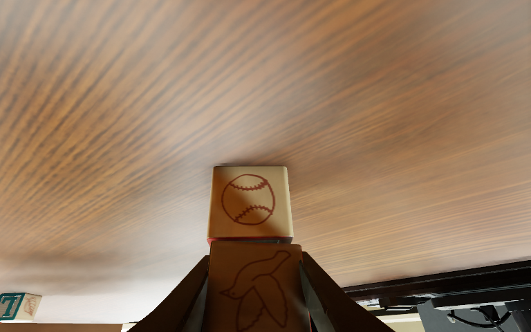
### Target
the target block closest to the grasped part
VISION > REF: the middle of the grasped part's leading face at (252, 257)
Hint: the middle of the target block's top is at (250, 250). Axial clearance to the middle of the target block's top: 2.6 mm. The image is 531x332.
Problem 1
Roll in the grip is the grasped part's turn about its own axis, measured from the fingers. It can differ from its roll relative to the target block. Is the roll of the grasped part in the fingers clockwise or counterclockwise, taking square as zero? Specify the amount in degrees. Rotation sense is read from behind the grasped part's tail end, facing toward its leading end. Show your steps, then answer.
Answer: Across its leading end, its midline runs from (211, 255) to (291, 258)
Square in the fingers, that would run from (211, 258) to (292, 256)
So it's rolled about 8° clockwise
=> 8 deg clockwise
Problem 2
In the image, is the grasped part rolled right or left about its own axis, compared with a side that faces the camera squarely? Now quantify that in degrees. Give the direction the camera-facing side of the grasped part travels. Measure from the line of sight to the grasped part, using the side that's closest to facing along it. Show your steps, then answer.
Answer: Across its leading end, its midline runs from (211, 255) to (291, 258)
Square to the camera, that would run from (211, 257) to (292, 256)
So it's rolled about 7° right
=> 7 deg right
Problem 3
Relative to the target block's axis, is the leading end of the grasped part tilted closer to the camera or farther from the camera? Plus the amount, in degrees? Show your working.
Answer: If it were straight, the grasped part would be seen about 76° from end-on
It's seen about 69° from end-on
Its tail end leans 76 - 69 = 7° closer to the camera, so its leading end points farther from the camera
=> 7 deg farther
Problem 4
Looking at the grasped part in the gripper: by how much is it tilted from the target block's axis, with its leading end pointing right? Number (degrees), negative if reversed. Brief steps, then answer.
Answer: Leading end at (252, 257)
20 mm back along its center line: (251, 317)
If it were straight, that would be at (252, 318)
The difference has a component of 1.1 px left
At about 3.02 px/mm, that's 1.1 / 3.02 = 0.4 mm
Its tail end leans asin(0.4 / 20) = 1° that way, so its leading end points right
=> 1
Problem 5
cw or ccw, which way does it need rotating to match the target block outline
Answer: ccw
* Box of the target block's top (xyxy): [204, 236, 295, 260]
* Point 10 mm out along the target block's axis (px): (250, 278)
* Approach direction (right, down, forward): [-0.04, -0.83, 0.55]
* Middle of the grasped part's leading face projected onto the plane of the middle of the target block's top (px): (252, 250)
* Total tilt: 7 deg
